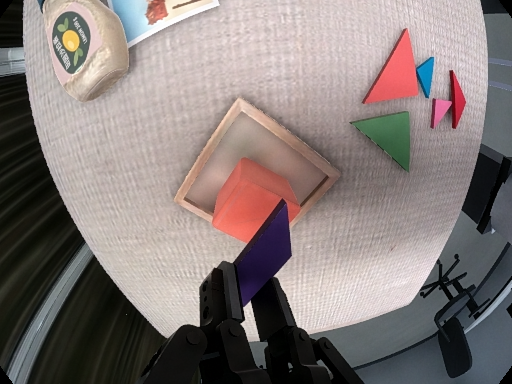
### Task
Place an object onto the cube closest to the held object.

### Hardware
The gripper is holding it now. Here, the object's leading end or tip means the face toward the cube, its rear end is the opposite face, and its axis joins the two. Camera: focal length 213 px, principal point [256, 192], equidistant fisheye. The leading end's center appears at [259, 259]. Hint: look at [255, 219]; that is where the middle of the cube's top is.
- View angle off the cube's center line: 36 degrees
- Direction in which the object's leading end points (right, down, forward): [-0.23, -0.41, 0.88]
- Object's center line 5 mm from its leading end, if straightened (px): [259, 265]
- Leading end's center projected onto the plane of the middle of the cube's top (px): [255, 213]
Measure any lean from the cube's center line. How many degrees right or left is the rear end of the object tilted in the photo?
12° right.
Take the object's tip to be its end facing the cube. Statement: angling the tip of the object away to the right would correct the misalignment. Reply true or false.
true
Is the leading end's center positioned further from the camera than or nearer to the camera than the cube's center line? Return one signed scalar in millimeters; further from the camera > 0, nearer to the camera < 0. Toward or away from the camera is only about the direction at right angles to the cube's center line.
-6
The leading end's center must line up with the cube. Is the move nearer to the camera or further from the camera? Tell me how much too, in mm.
6 mm further
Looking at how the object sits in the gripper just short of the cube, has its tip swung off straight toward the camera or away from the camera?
Its tip has swung 3° away from the camera.
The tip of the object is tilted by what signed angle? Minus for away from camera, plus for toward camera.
-3°
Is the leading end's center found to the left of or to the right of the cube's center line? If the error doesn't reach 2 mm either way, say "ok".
ok
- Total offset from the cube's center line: 6 mm
